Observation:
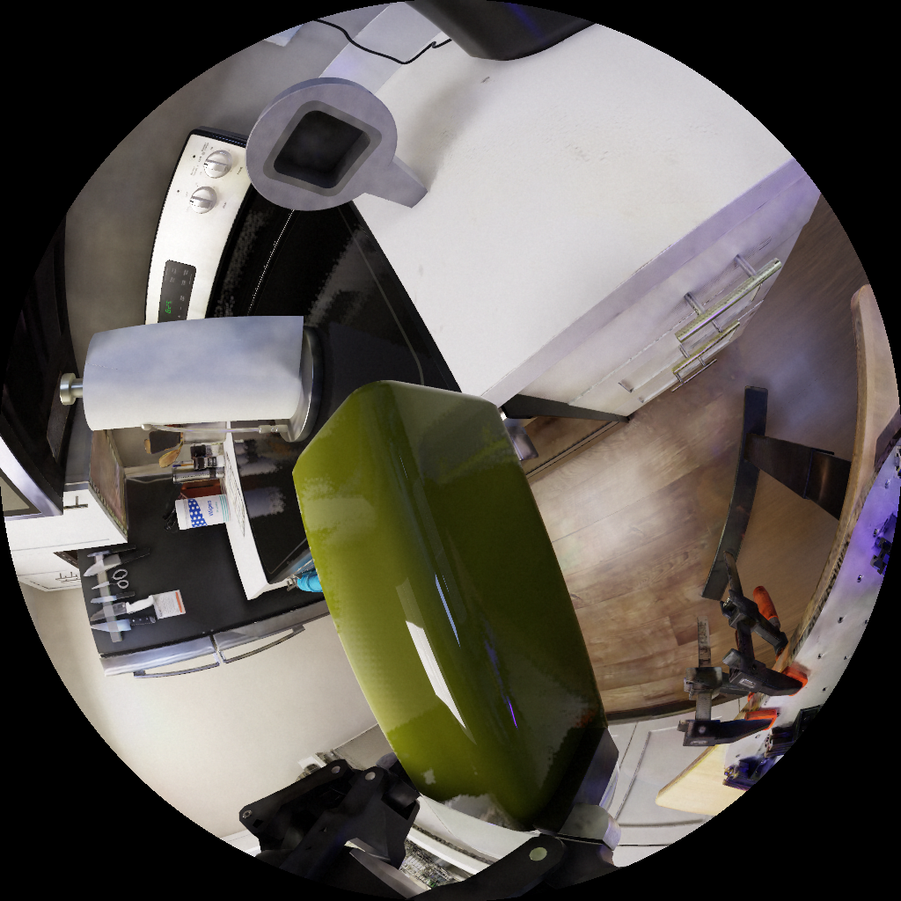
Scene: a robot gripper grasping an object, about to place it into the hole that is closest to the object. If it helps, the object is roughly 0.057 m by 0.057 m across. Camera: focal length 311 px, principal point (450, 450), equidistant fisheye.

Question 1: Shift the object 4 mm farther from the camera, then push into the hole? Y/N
No. That move goes the wrong way. Swing the object's tail end 4° farther from the camera, pivoting on its leading end. Shift the object 4 mm closer to the camera. Then push it straight in.
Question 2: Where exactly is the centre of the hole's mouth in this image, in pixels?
(321, 151)
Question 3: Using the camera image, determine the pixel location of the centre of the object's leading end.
(390, 431)
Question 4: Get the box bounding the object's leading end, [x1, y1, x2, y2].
[289, 373, 496, 466]
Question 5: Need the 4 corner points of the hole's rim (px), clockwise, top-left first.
(310, 106), (375, 137), (332, 191), (269, 170)
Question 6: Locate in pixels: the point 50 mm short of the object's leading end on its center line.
(439, 578)
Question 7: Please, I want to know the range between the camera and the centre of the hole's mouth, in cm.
28.8 cm
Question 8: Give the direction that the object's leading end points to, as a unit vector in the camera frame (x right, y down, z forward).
[-0.33, -0.91, 0.26]
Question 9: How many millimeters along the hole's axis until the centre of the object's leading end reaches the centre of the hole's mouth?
Hard to tell from this far: roughly 236 to 266 mm. A closer look would help.
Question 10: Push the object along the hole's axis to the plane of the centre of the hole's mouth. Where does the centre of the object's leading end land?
(322, 154)
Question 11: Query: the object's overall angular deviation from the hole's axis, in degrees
4°
